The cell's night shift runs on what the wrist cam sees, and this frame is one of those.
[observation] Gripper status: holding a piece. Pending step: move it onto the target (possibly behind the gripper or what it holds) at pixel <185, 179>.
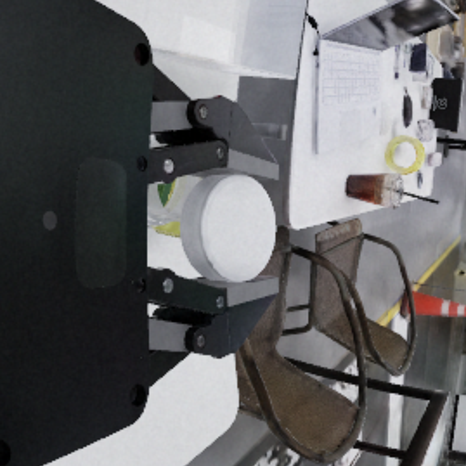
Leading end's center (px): [220, 227]
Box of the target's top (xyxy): [154, 136, 212, 222]
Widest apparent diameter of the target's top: 86 px
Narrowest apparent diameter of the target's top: 58 px
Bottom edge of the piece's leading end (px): [219, 281]
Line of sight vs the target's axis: 45°
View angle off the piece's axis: 42°
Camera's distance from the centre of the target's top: 18.3 cm
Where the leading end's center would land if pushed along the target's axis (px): [175, 218]
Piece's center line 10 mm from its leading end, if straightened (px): [241, 231]

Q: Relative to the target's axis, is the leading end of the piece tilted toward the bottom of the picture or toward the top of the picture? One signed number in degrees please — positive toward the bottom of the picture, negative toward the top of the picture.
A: 7

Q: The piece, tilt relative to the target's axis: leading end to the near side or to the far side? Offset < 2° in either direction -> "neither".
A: Far side

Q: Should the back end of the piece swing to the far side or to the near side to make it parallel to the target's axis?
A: Far side
